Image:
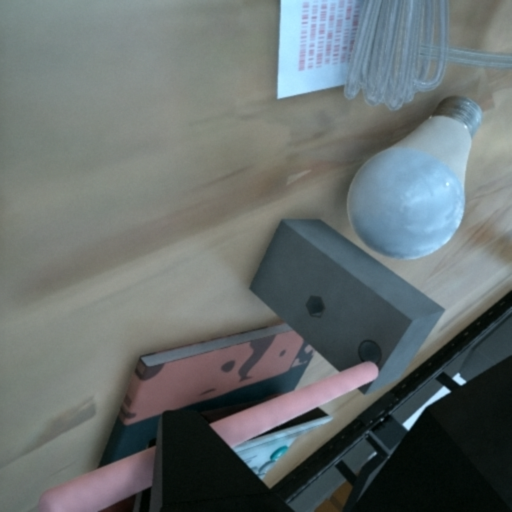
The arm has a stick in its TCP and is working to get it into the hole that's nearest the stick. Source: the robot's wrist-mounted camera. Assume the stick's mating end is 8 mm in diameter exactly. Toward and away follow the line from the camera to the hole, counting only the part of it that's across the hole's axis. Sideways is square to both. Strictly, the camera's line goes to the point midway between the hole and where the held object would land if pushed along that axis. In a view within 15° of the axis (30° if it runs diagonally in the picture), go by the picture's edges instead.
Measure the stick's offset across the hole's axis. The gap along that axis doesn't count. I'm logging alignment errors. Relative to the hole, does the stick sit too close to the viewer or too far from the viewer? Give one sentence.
It sits too close to the viewer.
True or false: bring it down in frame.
False
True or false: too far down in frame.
True
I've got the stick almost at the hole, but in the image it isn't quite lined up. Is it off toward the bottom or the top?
bottom
